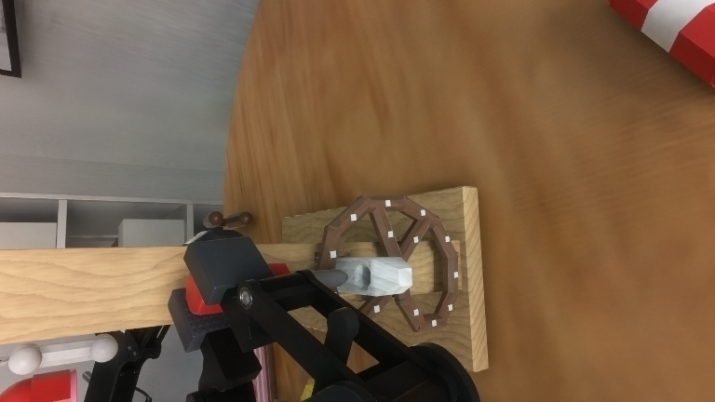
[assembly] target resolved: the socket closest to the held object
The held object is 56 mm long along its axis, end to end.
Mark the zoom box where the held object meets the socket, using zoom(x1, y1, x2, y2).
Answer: zoom(290, 220, 390, 320)
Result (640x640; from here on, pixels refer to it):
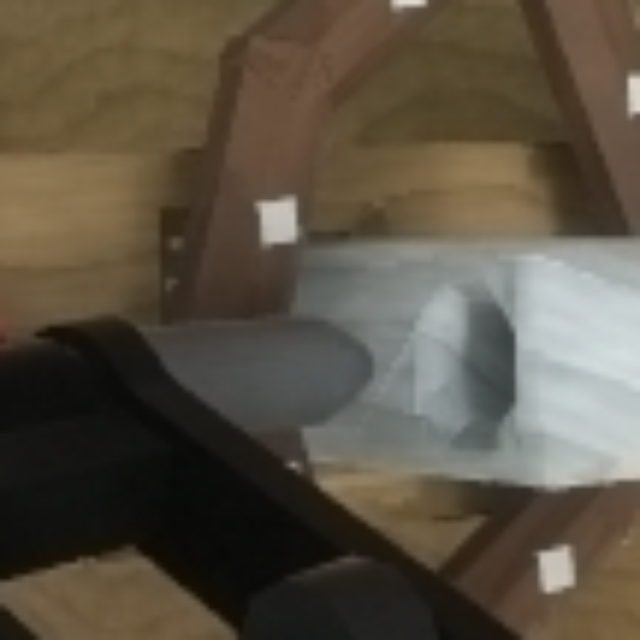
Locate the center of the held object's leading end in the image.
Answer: (363, 364)
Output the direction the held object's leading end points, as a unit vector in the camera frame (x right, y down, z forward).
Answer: [0.76, 0.04, 0.65]
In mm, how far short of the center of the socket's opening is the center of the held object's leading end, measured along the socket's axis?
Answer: 3.0 mm
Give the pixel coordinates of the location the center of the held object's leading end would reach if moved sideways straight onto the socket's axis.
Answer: (422, 366)
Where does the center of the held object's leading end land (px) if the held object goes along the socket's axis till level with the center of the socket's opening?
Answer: (405, 361)
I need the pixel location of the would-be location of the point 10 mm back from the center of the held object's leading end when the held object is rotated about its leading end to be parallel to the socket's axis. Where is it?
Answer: (214, 376)
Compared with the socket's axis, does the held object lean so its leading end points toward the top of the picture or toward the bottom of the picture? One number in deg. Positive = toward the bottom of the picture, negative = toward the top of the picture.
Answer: -1
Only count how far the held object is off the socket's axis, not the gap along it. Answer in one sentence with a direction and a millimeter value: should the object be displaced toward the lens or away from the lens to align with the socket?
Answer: It should be displaced 5.9 mm toward the lens.
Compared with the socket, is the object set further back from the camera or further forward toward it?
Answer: Further back
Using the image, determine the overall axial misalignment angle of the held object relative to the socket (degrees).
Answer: 5 degrees
